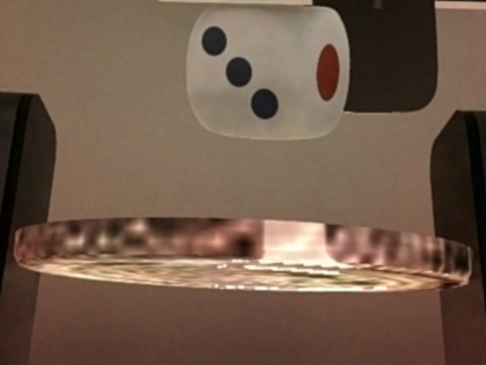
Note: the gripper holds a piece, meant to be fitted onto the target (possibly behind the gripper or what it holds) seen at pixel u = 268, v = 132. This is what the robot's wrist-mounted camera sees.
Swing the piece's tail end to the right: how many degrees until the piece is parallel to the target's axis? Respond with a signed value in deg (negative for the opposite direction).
0
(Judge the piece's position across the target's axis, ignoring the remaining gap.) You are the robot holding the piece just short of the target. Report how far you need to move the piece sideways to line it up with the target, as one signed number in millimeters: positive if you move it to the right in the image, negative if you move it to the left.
+3.3 mm
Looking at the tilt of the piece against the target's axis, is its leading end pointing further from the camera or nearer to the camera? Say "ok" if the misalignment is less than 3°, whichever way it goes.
Further
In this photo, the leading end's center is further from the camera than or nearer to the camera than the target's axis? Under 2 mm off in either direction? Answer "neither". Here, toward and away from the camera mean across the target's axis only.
Nearer
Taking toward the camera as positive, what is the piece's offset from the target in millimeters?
3.2 mm
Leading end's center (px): (241, 247)
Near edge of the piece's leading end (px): (237, 218)
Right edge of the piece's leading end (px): (466, 256)
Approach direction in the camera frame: [0.02, -1.00, -0.02]
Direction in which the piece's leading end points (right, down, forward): [0.04, -0.94, 0.34]
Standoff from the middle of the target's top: 15.2 mm
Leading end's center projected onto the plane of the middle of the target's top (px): (244, 134)
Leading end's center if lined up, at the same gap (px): (265, 242)
